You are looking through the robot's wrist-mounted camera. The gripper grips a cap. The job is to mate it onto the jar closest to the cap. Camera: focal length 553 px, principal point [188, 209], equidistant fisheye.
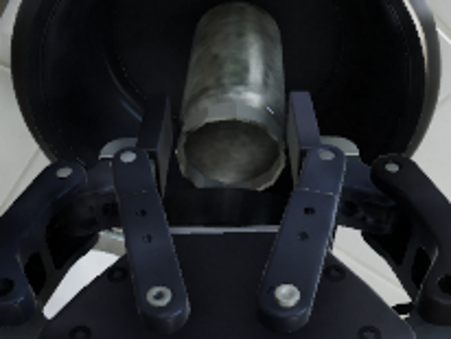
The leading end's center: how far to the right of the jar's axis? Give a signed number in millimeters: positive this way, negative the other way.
0.3

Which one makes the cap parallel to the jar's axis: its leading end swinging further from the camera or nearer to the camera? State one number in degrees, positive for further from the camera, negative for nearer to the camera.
26.5

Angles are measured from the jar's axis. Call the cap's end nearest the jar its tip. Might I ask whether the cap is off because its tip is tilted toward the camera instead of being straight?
Yes

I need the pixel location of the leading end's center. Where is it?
[228, 209]

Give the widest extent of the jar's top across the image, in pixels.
109 px

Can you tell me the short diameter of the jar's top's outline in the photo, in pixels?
81 px

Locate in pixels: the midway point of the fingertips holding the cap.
[229, 112]

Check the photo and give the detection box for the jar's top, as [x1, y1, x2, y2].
[176, 115, 285, 197]

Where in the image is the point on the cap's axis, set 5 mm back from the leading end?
[227, 224]

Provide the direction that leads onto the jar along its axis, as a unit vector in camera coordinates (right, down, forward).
[0.09, -0.73, 0.68]

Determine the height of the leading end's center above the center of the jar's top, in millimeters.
25.7 mm

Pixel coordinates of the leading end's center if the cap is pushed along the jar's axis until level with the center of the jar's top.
[231, 155]
